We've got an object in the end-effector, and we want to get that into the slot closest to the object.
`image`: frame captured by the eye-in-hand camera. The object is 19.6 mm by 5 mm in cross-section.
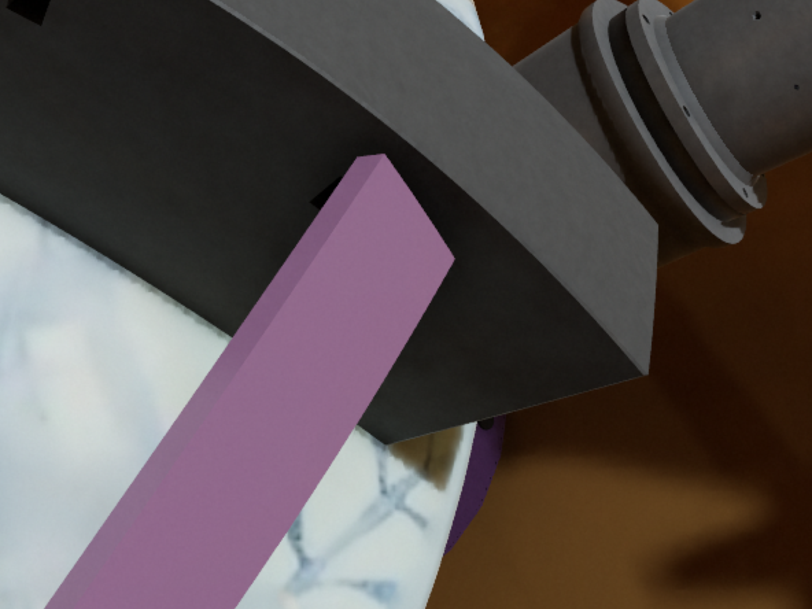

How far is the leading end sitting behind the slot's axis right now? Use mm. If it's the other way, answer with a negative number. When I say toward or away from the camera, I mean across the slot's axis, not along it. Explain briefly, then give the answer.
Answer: Leading end at (408, 208), slot at (382, 234)
Gap along the axis ≈ 6.6 mm
Pushed straight in, it lands at (418, 178)
Its miss has a component of 65.7 px toward the viewer
Scale that way ≈ 4.48 px/mm
Offset = 65.7 / 4.48 = 14.7 mm
Answer: -14.7
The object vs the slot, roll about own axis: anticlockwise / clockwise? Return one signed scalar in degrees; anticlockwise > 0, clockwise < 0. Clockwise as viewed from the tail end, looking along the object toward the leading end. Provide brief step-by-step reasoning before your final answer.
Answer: Across its leading end, its midline runs from (370, 155) to (441, 258)
Matched to the slot, that would run from (355, 160) to (457, 256)
So it's rolled about 19° clockwise
Answer: -19
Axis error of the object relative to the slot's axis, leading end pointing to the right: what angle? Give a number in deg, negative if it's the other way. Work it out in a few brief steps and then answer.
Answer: Leading end at (408, 208)
50 mm back along its center line: (208, 515)
If it were straight, that would be at (280, 539)
The difference has a component of 78.0 px to the left
At about 8.9 px/mm, that's 78.0 / 8.9 = 8.8 mm
Its tail end leans asin(8.8 / 50) = 10° that way, so its leading end points to the right
Answer: 10
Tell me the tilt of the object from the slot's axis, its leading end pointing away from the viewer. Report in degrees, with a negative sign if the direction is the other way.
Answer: -10
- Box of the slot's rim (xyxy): [309, 175, 454, 287]
